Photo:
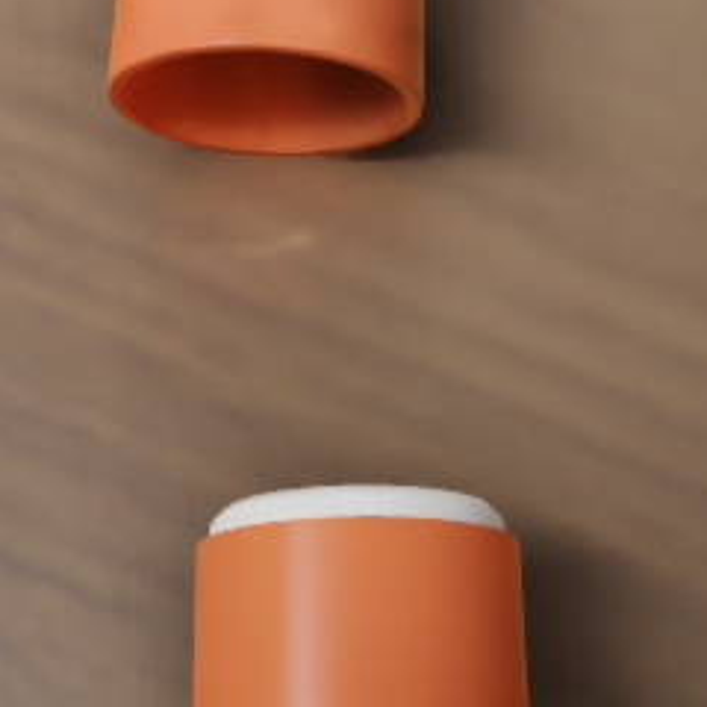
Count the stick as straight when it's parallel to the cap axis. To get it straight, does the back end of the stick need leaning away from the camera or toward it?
Away from the camera

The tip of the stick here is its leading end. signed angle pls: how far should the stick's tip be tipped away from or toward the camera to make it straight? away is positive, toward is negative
-1.7°

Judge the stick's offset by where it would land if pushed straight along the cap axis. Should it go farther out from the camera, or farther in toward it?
Farther out from the camera, 1.1 mm.

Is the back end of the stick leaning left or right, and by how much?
Right, 3.0°

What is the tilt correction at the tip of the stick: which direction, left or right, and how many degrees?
Right, 3.0°

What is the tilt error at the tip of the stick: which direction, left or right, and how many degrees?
Left, 3.0°

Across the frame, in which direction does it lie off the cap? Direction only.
right

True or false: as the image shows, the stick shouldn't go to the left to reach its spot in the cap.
False
